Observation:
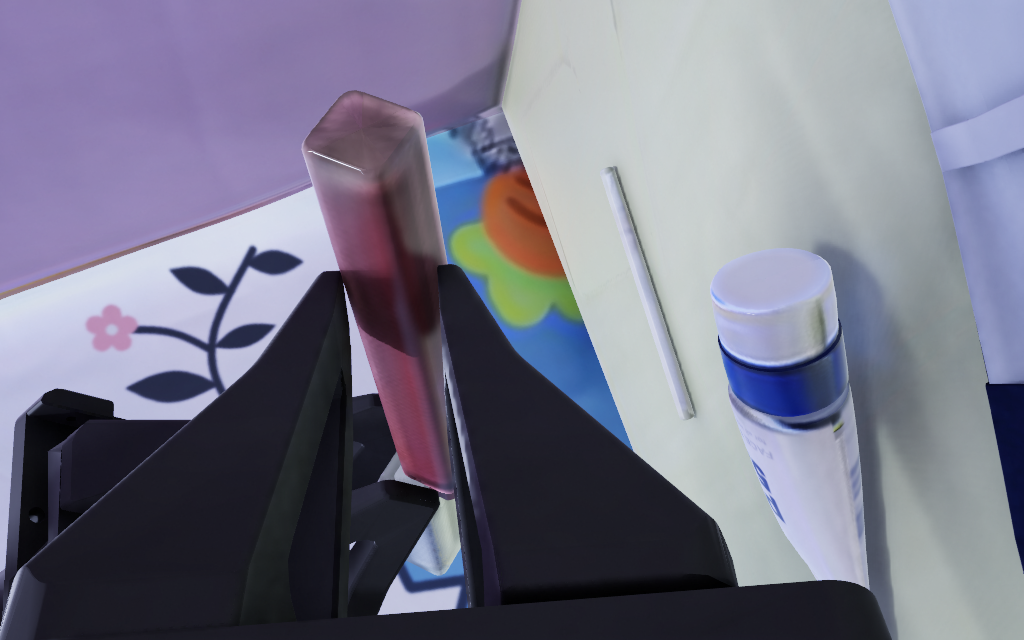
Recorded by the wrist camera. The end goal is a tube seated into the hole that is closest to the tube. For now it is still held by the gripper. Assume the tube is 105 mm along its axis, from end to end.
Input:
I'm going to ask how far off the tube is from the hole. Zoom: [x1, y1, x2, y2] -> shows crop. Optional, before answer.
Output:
[330, 400, 490, 560]
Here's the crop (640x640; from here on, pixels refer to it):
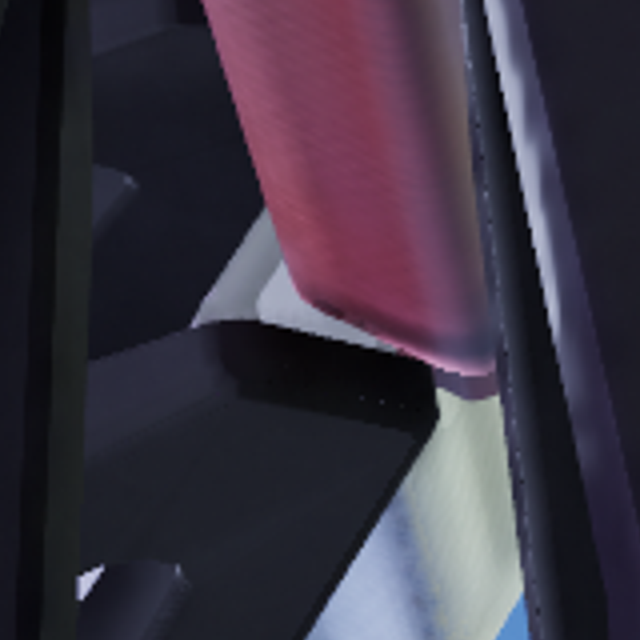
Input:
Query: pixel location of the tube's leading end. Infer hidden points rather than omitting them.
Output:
(467, 336)
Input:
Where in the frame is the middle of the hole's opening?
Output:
(332, 296)
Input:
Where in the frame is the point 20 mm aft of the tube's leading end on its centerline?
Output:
(424, 162)
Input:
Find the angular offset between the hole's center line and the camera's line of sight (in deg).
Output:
26
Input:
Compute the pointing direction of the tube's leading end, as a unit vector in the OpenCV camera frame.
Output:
[0.05, 0.53, 0.84]
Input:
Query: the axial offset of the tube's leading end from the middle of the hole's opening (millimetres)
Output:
3
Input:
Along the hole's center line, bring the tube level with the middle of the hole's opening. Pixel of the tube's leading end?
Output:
(473, 362)
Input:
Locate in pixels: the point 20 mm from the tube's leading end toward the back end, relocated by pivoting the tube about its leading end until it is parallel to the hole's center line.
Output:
(425, 157)
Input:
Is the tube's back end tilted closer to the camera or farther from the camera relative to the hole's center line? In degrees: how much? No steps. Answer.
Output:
1° closer
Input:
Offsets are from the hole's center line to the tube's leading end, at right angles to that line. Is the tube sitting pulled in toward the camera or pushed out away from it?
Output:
Pulled in toward the camera, 6 mm.
